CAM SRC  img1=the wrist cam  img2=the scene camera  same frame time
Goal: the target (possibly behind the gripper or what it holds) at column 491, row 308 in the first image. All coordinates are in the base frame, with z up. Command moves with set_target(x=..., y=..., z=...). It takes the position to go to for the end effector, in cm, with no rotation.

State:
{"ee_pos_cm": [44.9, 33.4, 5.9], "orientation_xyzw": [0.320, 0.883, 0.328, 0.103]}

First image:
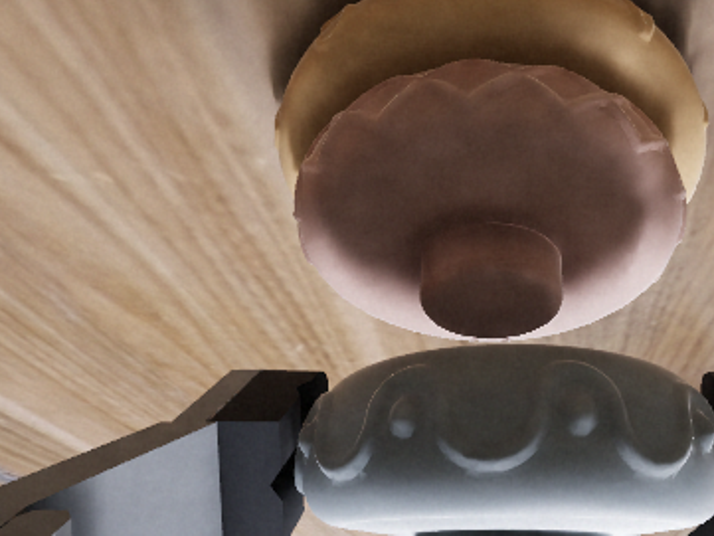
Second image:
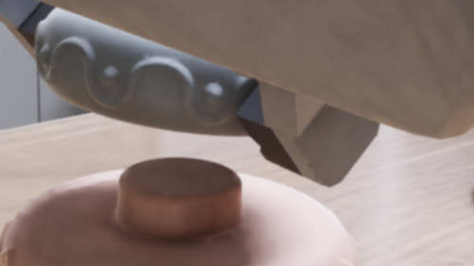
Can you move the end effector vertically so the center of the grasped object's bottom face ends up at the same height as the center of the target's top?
set_target(x=44.9, y=33.4, z=4.5)
